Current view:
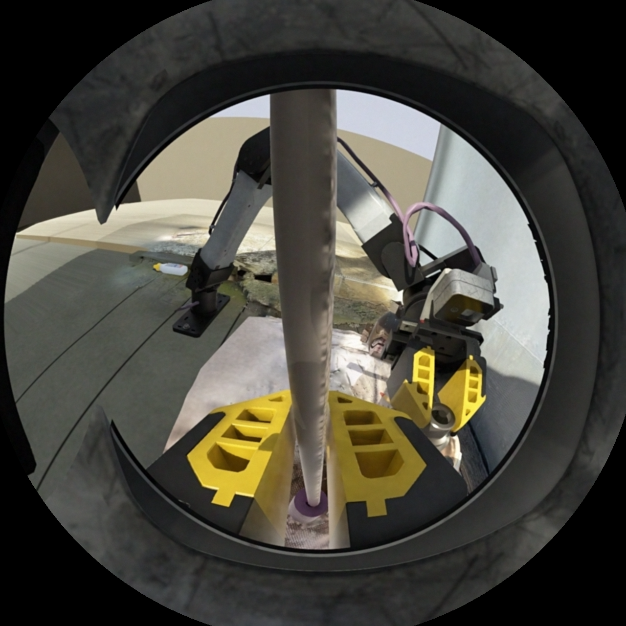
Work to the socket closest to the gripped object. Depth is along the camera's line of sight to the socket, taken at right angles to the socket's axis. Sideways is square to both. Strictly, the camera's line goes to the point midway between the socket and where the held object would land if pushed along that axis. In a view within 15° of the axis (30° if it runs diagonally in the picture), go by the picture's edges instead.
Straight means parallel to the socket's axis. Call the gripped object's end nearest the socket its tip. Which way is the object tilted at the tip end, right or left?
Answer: Right
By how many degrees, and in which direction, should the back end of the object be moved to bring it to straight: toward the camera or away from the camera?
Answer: 12°, away from the camera
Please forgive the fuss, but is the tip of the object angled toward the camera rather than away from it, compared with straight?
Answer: No
